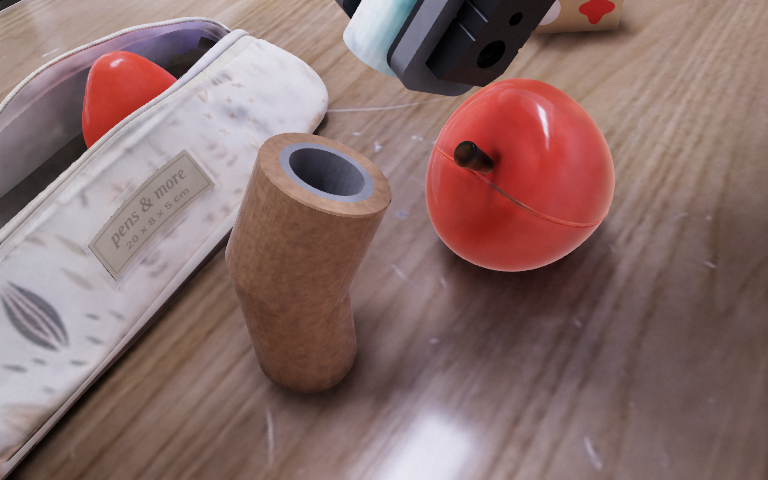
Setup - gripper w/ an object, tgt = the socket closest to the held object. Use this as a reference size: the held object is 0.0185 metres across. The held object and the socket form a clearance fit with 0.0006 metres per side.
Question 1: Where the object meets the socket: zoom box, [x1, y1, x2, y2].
[130, 0, 490, 360]
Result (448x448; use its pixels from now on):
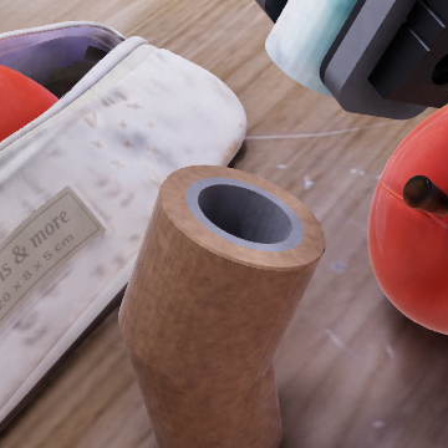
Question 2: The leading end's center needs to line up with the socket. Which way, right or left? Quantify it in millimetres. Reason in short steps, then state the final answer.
Leading end at (313, 66), socket at (245, 213)
Gap along the axis ≈ 32.9 mm
Pushed straight in, it lands at (250, 217)
Its miss has a component of 6.3 px right
Scale that way ≈ 5.12 px/mm
Offset = 6.3 / 5.12 = 1.2 mm
=> Left, 1.2 mm
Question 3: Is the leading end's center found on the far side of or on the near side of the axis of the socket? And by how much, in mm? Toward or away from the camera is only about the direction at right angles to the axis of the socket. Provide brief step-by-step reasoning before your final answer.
Leading end at (313, 66), socket at (245, 213)
Gap along the axis ≈ 32.9 mm
Pushed straight in, it lands at (250, 217)
Its miss has a component of 2.3 px to the near side
Scale that way ≈ 2.49 px/mm
Offset = 2.3 / 2.49 = 0.9 mm
=> Near side, 0.9 mm
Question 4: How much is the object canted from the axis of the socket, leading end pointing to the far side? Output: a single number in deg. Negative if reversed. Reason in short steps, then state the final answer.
Leading end at (313, 66)
10 mm back along its center line: (339, 16)
If it were straight, that would be at (335, 12)
The difference has a component of 1.1 px to the near side
At about 1.63 px/mm, that's 1.1 / 1.63 = 0.7 mm
Its rear end leans asin(0.7 / 10) = 4° that way, so its leading end points to the far side
=> 4
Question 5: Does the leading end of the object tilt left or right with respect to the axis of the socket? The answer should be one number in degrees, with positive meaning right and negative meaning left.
-5
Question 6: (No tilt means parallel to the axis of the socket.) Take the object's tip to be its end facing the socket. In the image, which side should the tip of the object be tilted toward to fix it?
Right
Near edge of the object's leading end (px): (304, 86)
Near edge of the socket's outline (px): (236, 236)
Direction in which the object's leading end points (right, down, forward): [-0.45, 0.68, 0.58]
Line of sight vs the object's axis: 68°
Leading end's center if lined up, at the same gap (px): (307, 61)
